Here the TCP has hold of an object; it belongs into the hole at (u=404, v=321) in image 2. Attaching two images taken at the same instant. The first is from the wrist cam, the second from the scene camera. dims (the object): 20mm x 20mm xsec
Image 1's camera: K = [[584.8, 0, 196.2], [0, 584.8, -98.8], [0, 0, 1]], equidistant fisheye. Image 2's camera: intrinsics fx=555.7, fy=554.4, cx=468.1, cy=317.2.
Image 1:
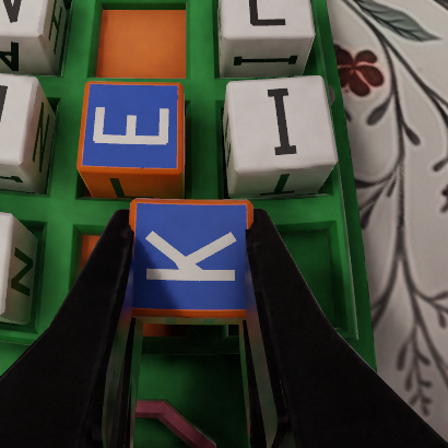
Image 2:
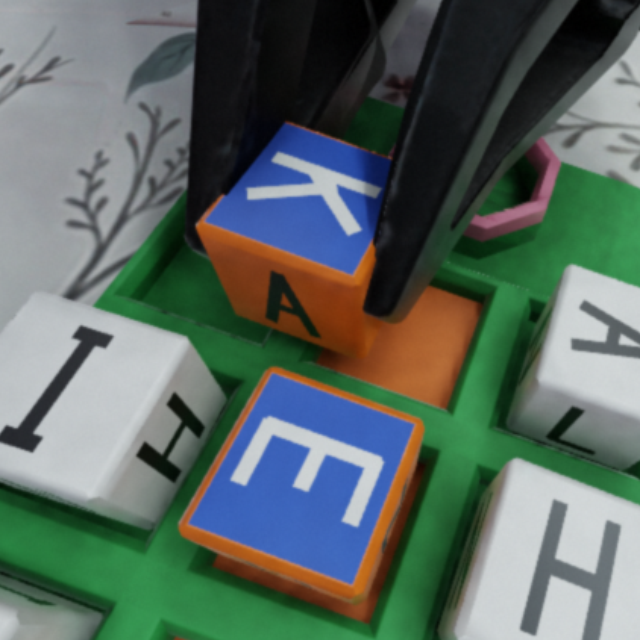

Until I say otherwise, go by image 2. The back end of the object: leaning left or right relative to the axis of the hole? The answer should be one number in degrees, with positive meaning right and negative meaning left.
-1
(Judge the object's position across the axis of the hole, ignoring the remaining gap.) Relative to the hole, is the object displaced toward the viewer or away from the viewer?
Away from the viewer
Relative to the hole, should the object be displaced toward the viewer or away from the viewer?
Toward the viewer
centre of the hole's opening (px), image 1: (130, 283)
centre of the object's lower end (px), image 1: (190, 274)
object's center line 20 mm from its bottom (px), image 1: (190, 256)
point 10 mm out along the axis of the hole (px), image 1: (124, 275)
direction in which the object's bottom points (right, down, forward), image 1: [-0.01, 0.71, 0.70]
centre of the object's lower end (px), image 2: (329, 284)
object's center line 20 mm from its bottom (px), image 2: (314, 192)
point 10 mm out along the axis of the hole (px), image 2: (407, 287)
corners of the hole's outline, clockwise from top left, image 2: (363, 241), (495, 287), (451, 412), (300, 359)
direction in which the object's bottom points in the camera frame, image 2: [-0.13, 0.49, 0.86]
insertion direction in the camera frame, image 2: [-0.14, 0.48, 0.86]
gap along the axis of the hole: 5.3 mm
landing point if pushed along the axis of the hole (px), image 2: (331, 302)
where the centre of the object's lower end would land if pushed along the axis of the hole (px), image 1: (190, 278)
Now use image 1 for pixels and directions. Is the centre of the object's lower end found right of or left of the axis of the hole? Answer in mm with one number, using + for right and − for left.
11.6
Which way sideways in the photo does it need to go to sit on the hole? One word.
left
